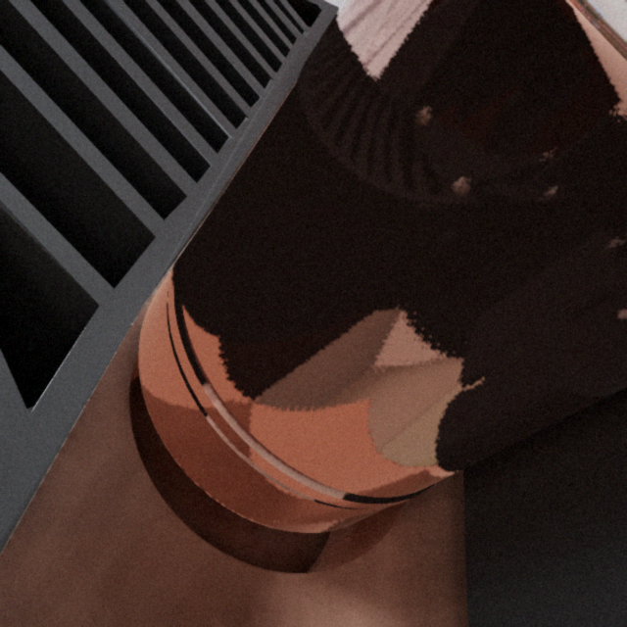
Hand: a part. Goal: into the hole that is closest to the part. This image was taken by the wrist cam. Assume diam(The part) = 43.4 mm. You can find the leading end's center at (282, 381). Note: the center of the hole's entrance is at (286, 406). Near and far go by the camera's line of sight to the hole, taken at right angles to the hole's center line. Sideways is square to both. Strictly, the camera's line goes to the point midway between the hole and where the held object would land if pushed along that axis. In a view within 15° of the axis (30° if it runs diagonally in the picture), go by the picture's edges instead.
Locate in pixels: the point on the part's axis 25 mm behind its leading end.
(392, 281)
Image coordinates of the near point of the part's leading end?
(184, 479)
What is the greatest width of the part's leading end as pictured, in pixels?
303
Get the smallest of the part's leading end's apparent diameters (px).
228
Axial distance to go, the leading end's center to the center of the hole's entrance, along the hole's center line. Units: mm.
2.9 mm
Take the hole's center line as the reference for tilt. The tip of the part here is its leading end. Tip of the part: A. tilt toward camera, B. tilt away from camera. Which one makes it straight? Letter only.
B
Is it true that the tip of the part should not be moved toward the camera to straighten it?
Yes
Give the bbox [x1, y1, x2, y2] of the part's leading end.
[135, 263, 398, 536]
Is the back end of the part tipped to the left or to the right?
right
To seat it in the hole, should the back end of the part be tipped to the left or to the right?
left
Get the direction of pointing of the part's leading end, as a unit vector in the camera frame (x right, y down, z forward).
[-0.54, 0.54, 0.64]
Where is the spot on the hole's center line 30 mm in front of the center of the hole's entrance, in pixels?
(406, 289)
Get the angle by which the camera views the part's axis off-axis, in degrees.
43
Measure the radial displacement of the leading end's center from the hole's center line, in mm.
3.0
